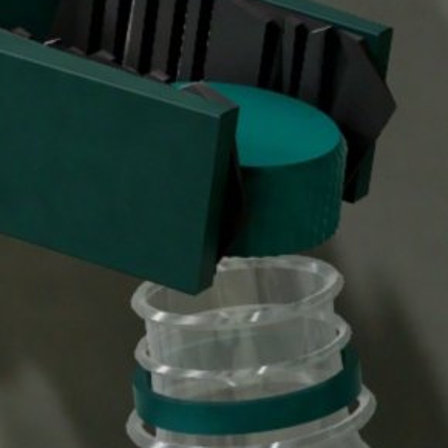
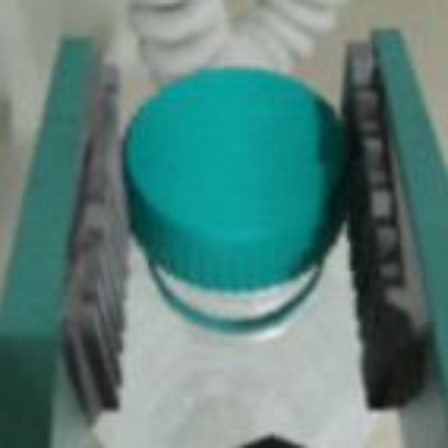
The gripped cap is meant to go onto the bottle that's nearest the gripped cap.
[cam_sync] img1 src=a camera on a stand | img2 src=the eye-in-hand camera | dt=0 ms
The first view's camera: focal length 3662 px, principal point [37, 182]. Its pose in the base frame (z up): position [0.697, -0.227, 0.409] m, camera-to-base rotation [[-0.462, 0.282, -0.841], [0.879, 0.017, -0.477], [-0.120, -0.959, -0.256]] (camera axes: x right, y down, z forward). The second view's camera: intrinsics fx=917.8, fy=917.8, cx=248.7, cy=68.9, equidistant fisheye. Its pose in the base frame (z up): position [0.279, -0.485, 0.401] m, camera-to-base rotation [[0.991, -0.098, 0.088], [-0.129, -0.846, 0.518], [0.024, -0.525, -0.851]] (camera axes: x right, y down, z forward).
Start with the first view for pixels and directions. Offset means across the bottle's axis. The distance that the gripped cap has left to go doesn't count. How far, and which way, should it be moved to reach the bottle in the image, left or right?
1.4 mm right

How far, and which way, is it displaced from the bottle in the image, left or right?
1.4 mm left

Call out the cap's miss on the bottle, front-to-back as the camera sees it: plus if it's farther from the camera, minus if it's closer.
+1.2 mm

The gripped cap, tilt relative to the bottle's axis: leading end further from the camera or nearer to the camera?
Further

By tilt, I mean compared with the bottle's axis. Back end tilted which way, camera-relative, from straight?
Toward the camera.

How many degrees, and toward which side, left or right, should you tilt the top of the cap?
12 degrees, left

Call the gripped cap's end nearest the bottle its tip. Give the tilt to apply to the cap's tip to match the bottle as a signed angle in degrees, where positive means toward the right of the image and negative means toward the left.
+12°
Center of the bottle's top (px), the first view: [236, 284]
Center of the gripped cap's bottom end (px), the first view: [216, 208]
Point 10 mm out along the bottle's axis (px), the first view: [228, 211]
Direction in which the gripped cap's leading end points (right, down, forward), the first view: [-0.09, 0.92, 0.38]
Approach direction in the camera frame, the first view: [0.12, 0.96, 0.26]
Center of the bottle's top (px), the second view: [236, 214]
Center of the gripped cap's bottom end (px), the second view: [236, 198]
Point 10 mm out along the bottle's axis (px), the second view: [237, 187]
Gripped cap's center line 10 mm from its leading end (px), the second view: [236, 153]
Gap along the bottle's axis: 10.2 mm
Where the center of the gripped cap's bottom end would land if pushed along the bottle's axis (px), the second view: [235, 225]
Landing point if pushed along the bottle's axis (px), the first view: [225, 283]

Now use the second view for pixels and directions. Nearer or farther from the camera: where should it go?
farther

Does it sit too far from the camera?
No.
